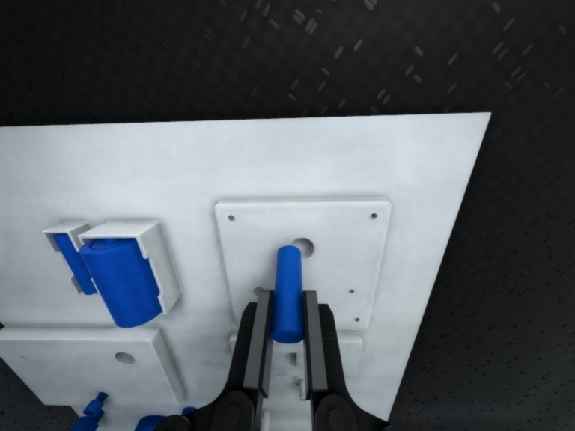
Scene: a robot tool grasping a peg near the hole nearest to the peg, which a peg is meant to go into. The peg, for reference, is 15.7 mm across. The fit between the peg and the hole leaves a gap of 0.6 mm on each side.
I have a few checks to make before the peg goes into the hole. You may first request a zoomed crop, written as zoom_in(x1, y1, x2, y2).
zoom_in(190, 190, 350, 350)
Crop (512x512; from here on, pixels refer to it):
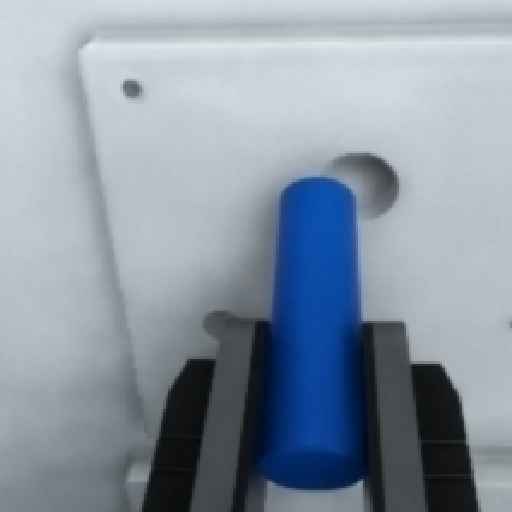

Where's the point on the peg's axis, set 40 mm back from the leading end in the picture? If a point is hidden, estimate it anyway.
[314, 405]

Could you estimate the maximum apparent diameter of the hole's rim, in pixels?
81 px

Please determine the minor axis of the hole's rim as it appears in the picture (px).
68 px

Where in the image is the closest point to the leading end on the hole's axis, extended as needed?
[358, 203]

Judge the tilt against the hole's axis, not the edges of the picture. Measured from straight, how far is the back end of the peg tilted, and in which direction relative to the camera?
16°, away from the camera

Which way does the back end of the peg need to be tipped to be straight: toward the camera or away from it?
The back end needs to be tipped toward the camera.

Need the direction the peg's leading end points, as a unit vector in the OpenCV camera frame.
[0.02, -0.62, 0.79]

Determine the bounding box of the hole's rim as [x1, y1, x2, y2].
[317, 154, 398, 222]

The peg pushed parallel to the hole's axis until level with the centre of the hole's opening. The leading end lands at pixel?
[318, 187]

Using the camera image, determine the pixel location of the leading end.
[317, 201]
